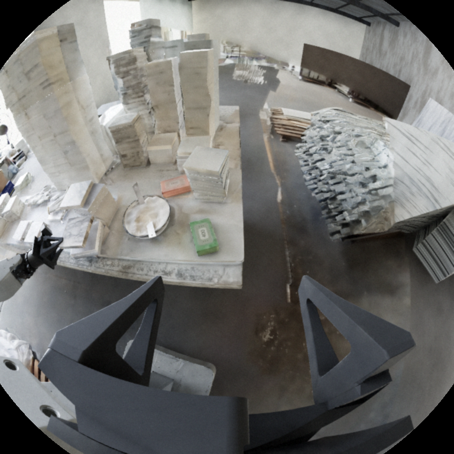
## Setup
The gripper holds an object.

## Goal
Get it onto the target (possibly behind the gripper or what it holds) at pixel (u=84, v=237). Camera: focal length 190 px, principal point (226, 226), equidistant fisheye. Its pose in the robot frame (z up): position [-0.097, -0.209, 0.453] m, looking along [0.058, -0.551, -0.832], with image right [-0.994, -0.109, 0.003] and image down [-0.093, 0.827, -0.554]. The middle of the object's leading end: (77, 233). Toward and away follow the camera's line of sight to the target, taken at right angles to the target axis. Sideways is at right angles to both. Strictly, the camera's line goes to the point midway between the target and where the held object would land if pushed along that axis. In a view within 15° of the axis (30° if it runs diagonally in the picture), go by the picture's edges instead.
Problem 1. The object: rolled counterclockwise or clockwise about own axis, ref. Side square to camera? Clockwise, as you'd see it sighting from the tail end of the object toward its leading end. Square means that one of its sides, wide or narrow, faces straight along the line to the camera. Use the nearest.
counterclockwise
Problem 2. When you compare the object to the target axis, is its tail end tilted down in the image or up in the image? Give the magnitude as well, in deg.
0°
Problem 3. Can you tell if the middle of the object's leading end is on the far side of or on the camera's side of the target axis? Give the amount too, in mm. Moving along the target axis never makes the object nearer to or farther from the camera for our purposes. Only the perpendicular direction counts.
Unclear from this view: probably between 1 mm to the far side and 22 mm to the far side. I'd look again from closer, or from another side.
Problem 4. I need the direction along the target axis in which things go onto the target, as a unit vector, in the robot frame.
[0.00, 0.00, -1.00]
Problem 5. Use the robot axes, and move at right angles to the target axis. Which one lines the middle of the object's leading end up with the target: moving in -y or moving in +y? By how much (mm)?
Hard to tell from this view: somewhere between 8 mm -y and 6 mm +y. A closer look or another angle would help.
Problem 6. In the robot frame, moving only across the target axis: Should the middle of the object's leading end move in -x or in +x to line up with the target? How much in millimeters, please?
Unclear from this view: somewhere between 12 mm -x and 7 mm +x. I'd look again from closer, or from another side.
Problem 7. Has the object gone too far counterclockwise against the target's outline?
No
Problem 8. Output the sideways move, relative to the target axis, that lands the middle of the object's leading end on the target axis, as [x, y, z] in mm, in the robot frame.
[-7.4, -3.6, 0.0]
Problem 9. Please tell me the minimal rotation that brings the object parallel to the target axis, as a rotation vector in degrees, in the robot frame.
[0, -1, 0]
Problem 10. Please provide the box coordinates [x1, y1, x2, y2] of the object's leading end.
[61, 217, 94, 249]
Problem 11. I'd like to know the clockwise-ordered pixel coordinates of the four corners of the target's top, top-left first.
(75, 227), (99, 220), (95, 249), (69, 254)
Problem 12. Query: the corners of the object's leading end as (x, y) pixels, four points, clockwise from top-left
(71, 221), (94, 217), (84, 248), (61, 249)
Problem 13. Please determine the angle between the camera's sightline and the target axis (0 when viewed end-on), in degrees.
50
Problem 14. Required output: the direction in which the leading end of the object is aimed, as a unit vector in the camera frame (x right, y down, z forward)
[0.01, 0.56, 0.83]
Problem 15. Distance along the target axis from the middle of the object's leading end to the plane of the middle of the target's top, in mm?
Unclear from this far: probably 0 to 49 mm. A closer look would help.
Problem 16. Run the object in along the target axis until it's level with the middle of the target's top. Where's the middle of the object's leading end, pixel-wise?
(82, 238)
